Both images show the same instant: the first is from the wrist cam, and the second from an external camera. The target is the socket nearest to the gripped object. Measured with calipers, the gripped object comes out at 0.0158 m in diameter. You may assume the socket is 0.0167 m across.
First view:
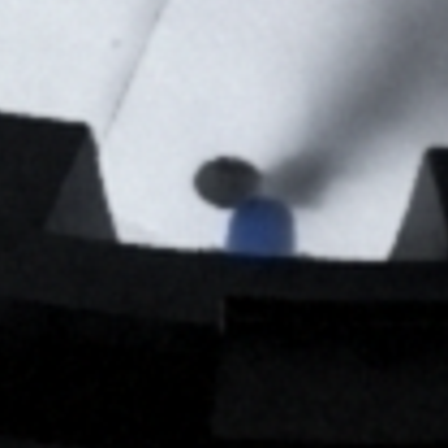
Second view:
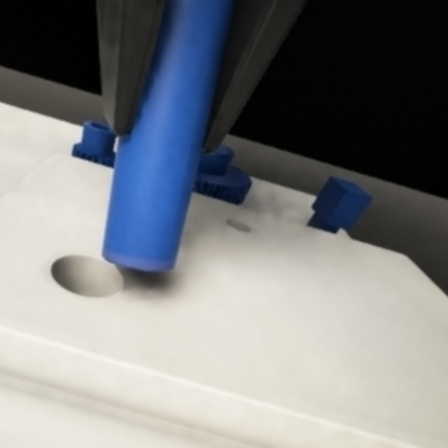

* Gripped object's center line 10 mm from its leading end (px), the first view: (260, 244)
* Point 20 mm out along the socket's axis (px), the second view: (106, 189)
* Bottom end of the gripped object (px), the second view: (137, 262)
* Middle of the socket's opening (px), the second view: (87, 274)
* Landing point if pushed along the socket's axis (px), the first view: (263, 205)

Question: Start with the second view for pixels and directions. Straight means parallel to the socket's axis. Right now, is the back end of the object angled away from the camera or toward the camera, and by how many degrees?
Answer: Away from the camera, 19 degrees

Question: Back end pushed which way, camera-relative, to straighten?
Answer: Toward the camera.
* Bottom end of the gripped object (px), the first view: (261, 227)

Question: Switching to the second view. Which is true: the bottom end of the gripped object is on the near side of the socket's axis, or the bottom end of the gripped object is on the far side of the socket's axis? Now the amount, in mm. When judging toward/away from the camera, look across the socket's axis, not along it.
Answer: 2.7 mm to the near side

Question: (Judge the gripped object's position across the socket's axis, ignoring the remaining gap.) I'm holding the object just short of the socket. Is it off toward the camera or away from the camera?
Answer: It's off toward the camera.
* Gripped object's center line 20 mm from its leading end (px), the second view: (156, 160)
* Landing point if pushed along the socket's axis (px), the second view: (128, 292)
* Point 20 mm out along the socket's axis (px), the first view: (220, 242)
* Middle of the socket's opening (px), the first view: (229, 184)

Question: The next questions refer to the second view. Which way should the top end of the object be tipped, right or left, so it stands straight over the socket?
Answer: It should be tipped right.

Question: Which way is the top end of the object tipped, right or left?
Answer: It's tipped left.
